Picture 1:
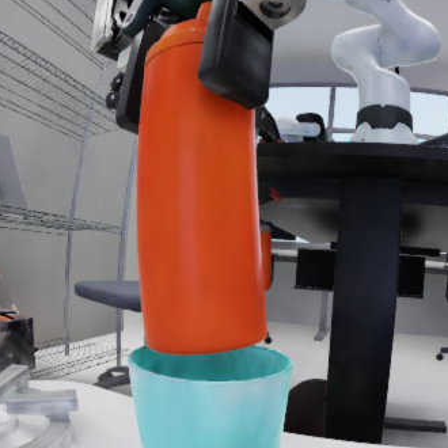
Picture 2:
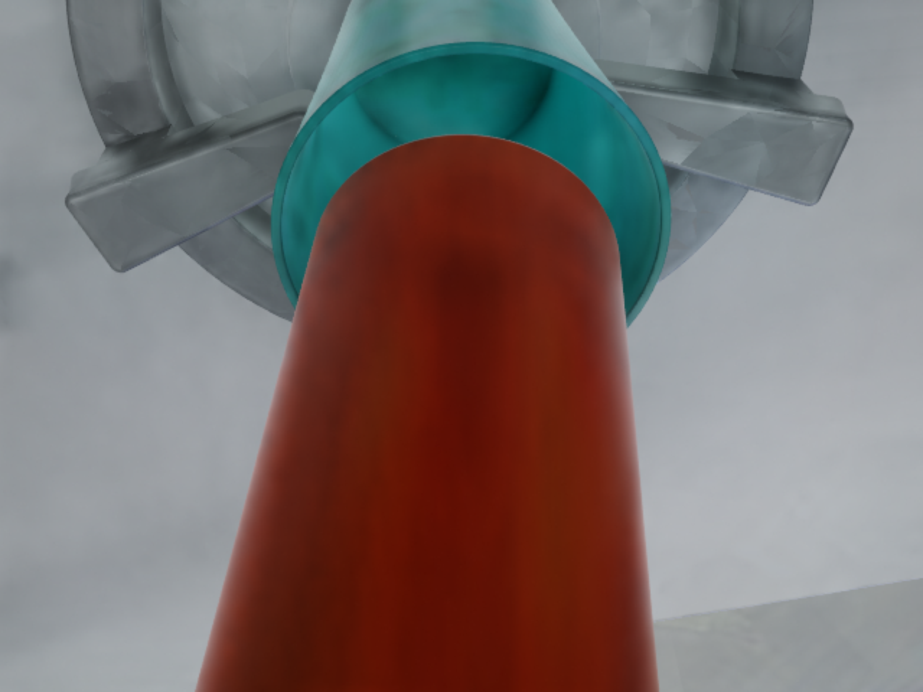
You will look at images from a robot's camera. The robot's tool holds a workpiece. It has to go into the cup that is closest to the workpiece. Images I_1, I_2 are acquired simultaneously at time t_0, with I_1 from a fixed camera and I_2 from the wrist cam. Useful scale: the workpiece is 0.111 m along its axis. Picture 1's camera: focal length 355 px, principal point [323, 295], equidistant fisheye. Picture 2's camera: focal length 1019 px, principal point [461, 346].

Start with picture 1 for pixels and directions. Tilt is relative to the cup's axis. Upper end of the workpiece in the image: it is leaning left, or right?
left
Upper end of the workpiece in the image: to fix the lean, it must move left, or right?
right
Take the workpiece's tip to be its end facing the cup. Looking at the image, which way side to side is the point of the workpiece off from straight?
Right
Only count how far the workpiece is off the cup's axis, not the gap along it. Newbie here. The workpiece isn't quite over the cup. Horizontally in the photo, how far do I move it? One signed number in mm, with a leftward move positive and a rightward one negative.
-1.1 mm
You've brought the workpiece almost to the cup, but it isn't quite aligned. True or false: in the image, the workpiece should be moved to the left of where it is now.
False
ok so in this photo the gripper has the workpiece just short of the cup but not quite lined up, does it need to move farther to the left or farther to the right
farther to the right
